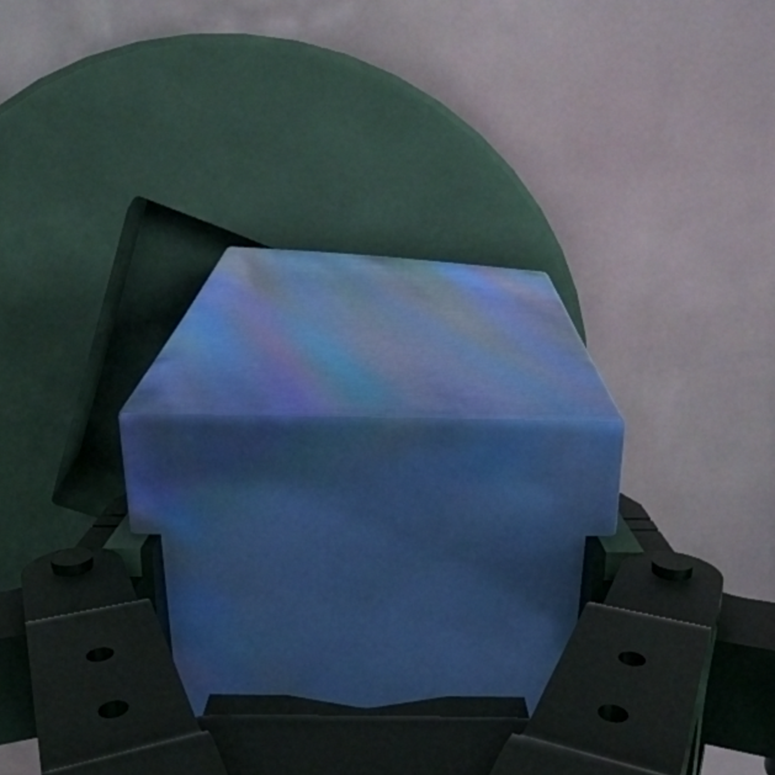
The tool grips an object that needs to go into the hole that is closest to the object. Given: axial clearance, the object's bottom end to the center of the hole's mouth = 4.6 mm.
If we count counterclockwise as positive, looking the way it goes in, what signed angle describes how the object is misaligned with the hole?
19°
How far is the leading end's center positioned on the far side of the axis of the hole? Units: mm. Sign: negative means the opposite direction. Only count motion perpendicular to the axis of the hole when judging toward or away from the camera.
-2
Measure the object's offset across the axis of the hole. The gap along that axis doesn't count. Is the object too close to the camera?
Yes.
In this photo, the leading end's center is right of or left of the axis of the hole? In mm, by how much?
right, 32 mm
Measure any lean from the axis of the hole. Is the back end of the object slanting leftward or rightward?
It slants leftward.
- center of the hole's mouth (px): (241, 410)
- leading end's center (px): (383, 413)
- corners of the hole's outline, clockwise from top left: (134, 194), (455, 316), (332, 590), (39, 500)
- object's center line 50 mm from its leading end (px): (382, 528)
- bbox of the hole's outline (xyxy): [39, 194, 455, 590]
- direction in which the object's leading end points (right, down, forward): [0.01, -0.36, 0.93]
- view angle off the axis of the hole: 23°
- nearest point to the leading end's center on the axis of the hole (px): (240, 418)
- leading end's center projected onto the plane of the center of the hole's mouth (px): (381, 405)
